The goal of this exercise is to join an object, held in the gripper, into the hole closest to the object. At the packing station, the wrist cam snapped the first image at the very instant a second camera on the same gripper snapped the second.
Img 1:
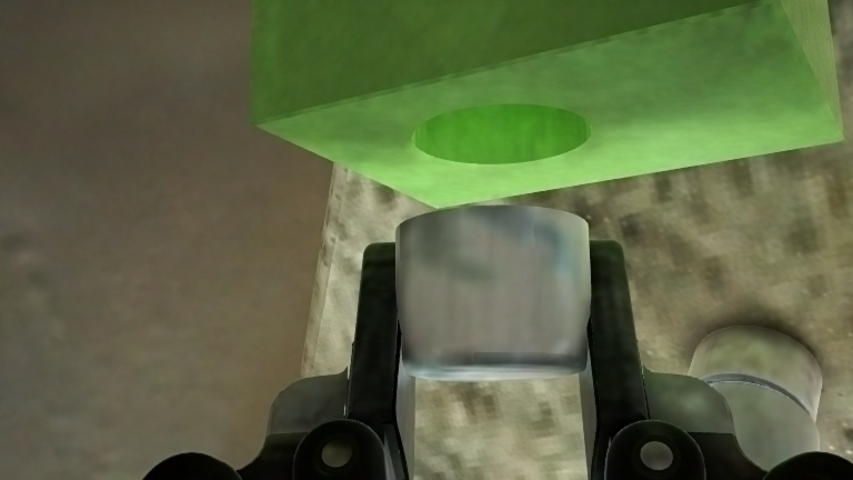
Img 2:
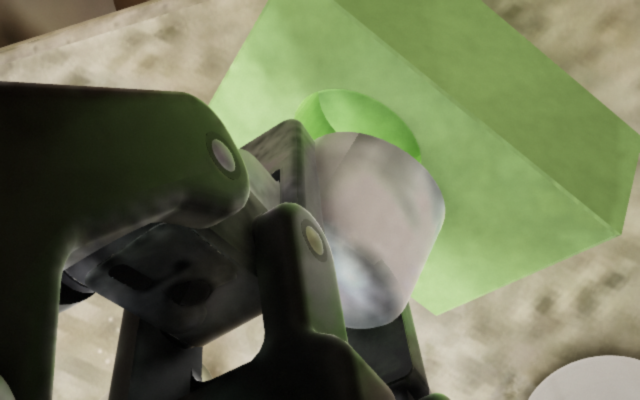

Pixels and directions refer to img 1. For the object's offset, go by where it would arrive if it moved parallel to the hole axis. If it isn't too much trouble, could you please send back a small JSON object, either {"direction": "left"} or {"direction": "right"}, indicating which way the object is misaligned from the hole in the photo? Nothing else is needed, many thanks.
{"direction": "left"}

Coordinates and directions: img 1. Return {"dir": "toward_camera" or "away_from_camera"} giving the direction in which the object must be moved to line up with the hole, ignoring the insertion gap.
{"dir": "away_from_camera"}
